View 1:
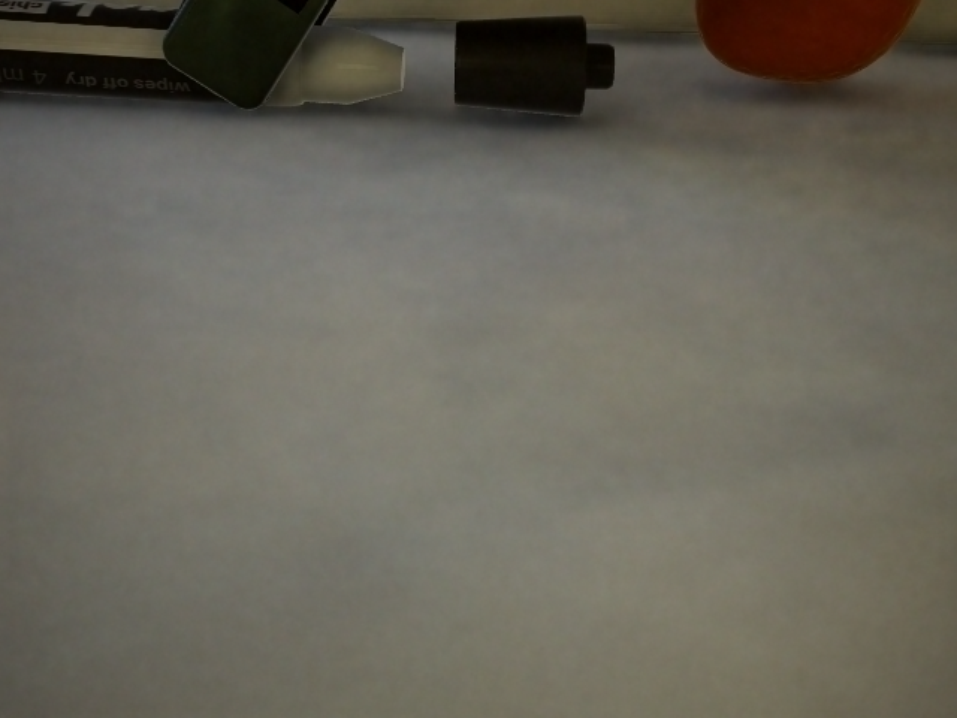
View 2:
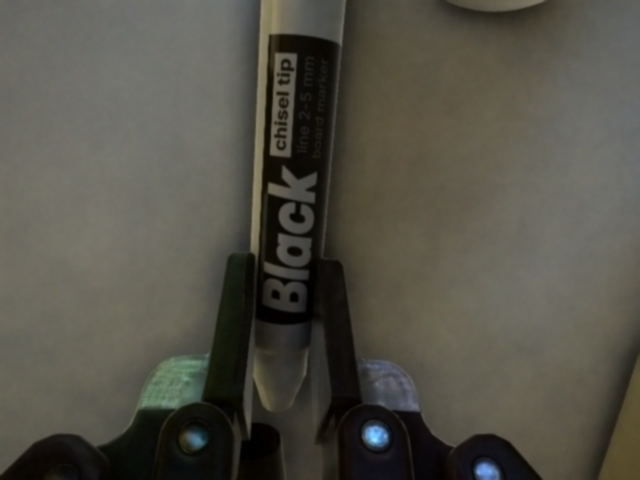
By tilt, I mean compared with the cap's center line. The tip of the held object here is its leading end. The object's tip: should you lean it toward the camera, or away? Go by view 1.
away
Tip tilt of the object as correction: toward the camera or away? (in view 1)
As correction, the tip should be tilted 4.3° away from the camera.
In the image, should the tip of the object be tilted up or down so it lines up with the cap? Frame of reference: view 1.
up
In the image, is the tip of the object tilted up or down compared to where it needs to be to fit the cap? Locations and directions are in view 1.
down
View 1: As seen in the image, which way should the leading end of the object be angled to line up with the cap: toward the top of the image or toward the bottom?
top
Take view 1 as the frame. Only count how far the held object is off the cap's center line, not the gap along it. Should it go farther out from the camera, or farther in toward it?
Farther in toward the camera, 7.1 mm.
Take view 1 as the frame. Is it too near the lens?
No
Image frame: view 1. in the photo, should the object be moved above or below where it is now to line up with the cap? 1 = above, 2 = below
1
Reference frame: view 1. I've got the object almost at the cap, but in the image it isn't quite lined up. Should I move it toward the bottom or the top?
top
